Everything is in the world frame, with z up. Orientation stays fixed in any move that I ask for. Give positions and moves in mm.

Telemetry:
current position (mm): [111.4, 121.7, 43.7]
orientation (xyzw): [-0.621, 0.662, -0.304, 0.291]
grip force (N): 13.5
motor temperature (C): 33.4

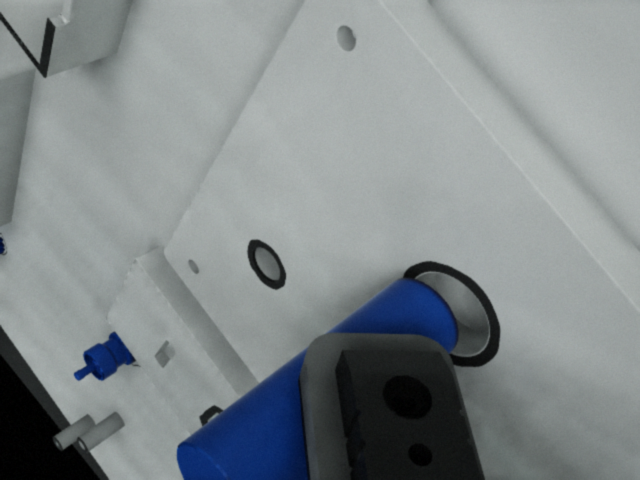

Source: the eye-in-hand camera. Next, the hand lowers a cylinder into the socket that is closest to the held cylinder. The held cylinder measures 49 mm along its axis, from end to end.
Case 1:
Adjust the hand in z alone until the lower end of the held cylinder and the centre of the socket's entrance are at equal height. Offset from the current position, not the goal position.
[0.0, 0.0, -3.0]
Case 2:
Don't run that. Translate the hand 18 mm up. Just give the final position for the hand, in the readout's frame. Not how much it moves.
[111.4, 121.7, 61.7]
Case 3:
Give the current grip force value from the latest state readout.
13.5 N
